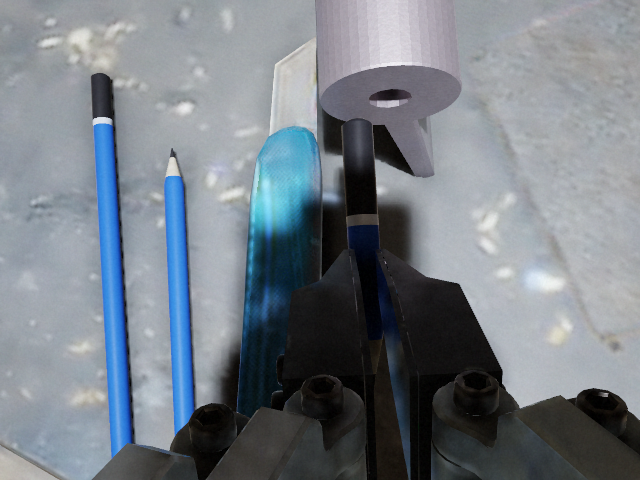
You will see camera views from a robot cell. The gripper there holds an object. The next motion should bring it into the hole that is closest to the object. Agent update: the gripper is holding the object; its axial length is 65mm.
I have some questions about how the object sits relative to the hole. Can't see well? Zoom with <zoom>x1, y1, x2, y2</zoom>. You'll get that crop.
<zoom>200, 40, 420, 260</zoom>
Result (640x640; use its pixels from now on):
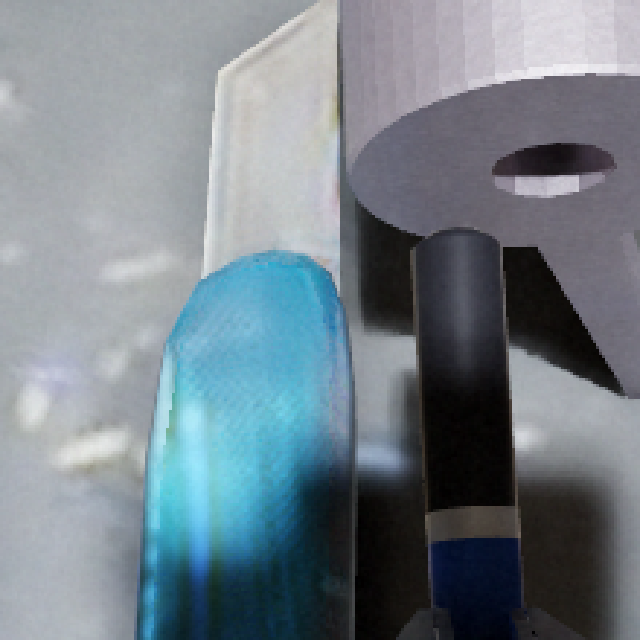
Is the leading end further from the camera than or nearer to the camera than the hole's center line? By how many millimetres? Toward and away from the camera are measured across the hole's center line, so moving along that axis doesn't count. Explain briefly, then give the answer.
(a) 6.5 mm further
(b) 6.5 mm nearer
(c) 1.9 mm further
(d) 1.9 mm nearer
Leading end at (455,230), hole at (552,170)
Gap along the axis ≈ 7.4 mm
Pushed straight in, it lands at (450,147)
Its miss has a component of 32.2 px nearer to the camera
Scale that way ≈ 4.97 px/mm
Offset = 32.2 / 4.97 = 6.5 mm
=> b
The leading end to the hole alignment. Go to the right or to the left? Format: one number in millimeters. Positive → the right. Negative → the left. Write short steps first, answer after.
Leading end at (455,230), hole at (552,170)
Gap along the axis ≈ 7.4 mm
Pushed straight in, it lands at (450,147)
Its miss has a component of 99.7 px to the left
Scale that way ≈ 11.78 px/mm
Offset = 99.7 / 11.78 = 8.5 mm
=> 8.5
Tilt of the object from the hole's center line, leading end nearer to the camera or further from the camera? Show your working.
If it were straight, the object would be seen about 68° from end-on
It's seen about 74° from end-on
Its rear end leans 74 - 68 = 6° further from the camera, so its leading end points nearer to the camera
=> nearer
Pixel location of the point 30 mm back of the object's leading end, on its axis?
(476,591)
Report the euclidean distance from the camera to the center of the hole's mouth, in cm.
14.6 cm
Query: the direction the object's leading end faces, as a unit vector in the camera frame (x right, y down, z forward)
[-0.05, -1.00, 0.08]
